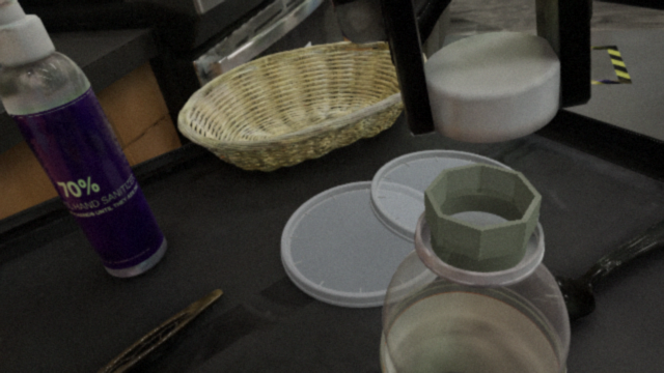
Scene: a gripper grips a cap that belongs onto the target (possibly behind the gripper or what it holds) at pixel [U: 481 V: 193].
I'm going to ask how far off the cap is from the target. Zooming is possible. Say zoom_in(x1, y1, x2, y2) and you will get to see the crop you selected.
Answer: zoom_in(344, 0, 664, 320)
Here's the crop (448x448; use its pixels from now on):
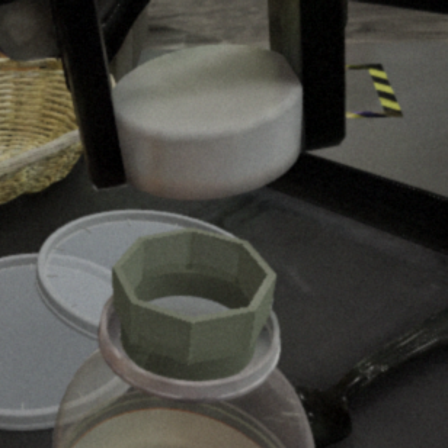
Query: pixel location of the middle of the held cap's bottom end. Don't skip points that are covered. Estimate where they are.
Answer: x=203, y=148
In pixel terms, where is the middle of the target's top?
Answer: x=191, y=270
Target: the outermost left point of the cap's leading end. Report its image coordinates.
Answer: x=115, y=154
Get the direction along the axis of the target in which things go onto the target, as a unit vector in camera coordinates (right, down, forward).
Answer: [0.14, 0.80, 0.59]
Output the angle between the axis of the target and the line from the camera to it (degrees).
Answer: 52°
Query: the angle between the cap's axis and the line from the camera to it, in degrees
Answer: 57°
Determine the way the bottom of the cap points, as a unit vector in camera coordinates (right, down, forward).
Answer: [0.26, 0.73, 0.63]
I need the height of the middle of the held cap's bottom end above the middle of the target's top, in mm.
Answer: 15.2 mm
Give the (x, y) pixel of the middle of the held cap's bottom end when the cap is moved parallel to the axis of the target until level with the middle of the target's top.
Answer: x=198, y=213
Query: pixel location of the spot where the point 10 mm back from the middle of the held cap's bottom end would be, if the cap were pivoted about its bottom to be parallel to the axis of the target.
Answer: x=207, y=100
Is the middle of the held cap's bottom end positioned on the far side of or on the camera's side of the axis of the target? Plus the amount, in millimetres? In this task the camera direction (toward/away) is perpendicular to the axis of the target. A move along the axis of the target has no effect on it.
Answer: far side, 19.8 mm
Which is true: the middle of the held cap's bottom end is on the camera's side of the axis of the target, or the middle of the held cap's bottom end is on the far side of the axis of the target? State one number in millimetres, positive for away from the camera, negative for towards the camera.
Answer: 19.8
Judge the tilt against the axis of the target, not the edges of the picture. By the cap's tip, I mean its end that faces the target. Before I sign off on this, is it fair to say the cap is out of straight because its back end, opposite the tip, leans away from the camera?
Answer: No
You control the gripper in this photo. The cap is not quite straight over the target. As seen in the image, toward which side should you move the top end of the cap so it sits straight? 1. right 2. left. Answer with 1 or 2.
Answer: 1
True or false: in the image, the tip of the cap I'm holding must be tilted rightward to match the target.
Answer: False
